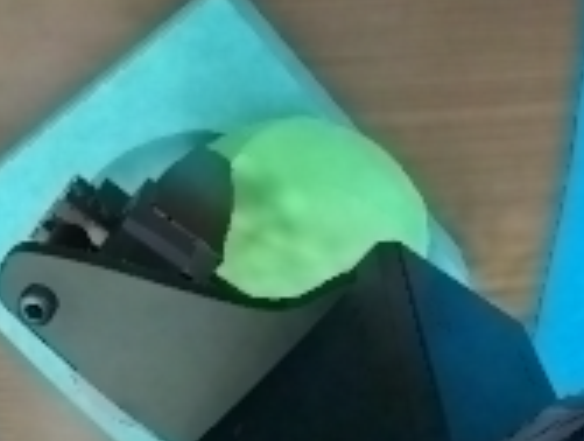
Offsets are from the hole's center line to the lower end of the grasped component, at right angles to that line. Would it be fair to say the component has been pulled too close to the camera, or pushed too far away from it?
pulled
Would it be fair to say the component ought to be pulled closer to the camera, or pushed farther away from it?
pushed
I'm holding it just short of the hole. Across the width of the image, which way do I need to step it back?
To the left.
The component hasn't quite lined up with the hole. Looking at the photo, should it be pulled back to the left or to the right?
It should be pulled back to the left.
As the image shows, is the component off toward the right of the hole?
Yes
